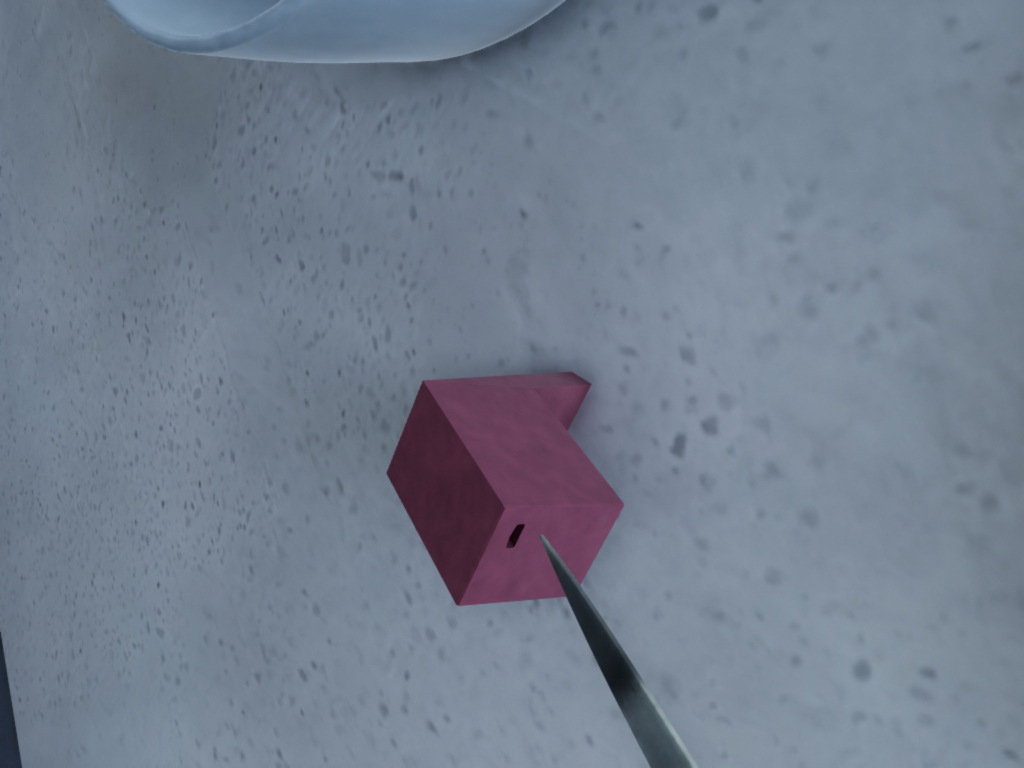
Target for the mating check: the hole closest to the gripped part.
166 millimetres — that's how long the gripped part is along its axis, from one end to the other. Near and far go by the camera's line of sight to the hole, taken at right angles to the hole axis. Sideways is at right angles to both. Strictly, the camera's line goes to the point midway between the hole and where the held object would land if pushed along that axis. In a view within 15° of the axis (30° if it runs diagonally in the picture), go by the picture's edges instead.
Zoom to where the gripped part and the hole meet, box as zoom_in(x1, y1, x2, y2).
zoom_in(430, 400, 720, 690)
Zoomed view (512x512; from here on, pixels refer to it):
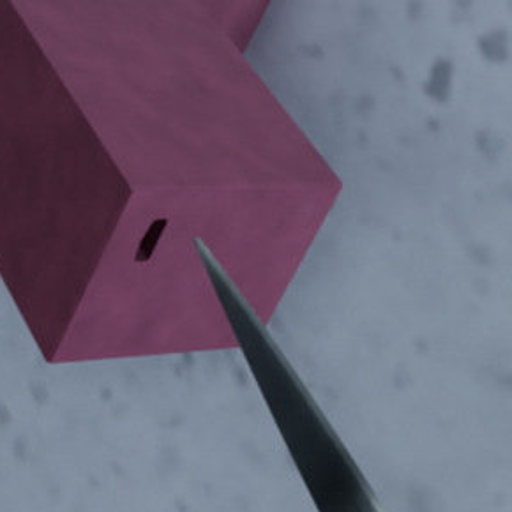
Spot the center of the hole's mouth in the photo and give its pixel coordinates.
[149, 240]
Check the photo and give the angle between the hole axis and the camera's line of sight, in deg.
54
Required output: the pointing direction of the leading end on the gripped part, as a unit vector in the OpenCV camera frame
[-0.36, -0.58, 0.73]
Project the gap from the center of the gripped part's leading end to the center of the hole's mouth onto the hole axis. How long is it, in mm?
7.1 mm
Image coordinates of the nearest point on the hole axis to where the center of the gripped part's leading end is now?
[183, 293]
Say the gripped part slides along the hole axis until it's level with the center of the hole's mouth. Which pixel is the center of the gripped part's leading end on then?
[160, 184]
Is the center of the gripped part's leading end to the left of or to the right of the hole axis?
right
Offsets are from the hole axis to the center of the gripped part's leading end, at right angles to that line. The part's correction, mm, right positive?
-3.7 mm
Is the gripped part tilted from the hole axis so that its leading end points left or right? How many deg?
4 degrees right
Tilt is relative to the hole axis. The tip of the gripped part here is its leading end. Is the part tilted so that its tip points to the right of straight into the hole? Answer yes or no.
yes
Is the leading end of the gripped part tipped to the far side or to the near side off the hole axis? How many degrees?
3 degrees to the far side
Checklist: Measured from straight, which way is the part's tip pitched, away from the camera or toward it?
The tip is pitched 3° away from the camera.
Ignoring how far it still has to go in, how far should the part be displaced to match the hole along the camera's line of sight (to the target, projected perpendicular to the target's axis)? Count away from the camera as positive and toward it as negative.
+6.2 mm
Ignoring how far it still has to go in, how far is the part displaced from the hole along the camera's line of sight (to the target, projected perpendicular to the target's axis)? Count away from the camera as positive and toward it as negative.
-6.2 mm
